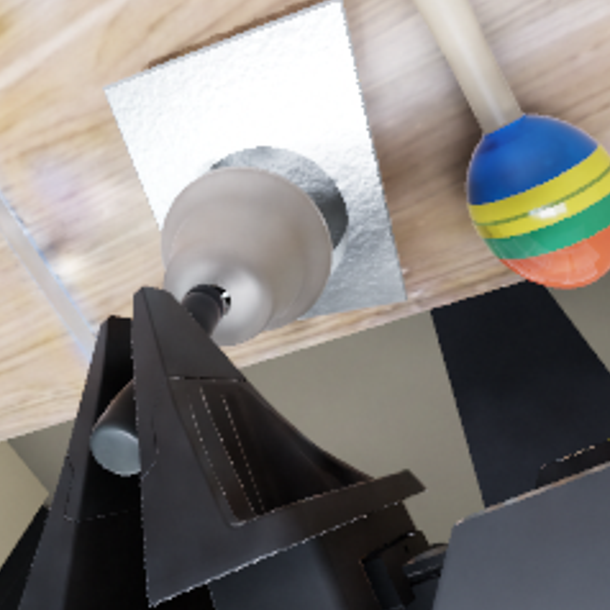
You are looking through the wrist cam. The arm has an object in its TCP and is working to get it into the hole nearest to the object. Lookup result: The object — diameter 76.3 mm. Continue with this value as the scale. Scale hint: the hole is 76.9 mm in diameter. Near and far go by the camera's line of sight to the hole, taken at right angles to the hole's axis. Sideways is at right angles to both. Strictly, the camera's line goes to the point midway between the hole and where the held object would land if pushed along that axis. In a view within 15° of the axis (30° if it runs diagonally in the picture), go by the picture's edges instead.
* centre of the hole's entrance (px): [265, 228]
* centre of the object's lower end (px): [244, 253]
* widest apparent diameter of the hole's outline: 163 px
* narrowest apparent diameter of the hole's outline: 151 px
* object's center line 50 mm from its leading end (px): [212, 301]
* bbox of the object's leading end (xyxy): [162, 165, 332, 330]
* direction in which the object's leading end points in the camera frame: [0.25, -0.37, 0.89]
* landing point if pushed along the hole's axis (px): [253, 233]
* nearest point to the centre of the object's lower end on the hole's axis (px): [257, 247]
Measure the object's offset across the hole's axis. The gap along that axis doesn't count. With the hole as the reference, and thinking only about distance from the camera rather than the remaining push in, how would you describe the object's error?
Further from the camera than the target
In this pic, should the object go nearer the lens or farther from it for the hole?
Nearer
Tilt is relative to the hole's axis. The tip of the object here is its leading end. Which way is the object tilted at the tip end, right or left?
Right
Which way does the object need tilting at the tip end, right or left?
Left
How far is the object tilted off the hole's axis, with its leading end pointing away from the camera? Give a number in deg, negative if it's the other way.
3
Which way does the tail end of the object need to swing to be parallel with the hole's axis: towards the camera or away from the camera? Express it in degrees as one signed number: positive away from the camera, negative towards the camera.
3
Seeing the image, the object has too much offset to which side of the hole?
The left
